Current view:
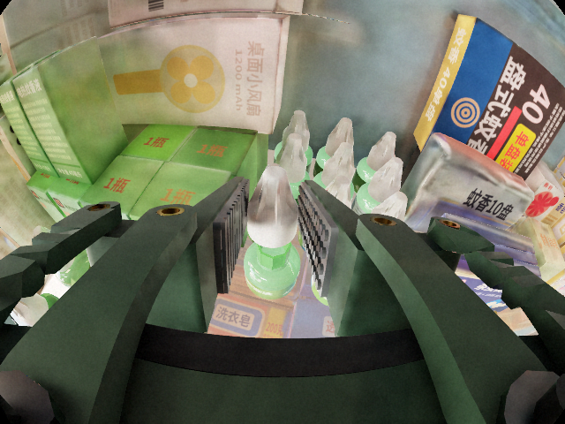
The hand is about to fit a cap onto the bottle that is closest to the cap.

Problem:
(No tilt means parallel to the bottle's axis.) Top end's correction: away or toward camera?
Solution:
toward
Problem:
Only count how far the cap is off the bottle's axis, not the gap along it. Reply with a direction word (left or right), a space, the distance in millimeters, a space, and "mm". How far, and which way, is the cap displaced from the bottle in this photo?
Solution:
left 2 mm
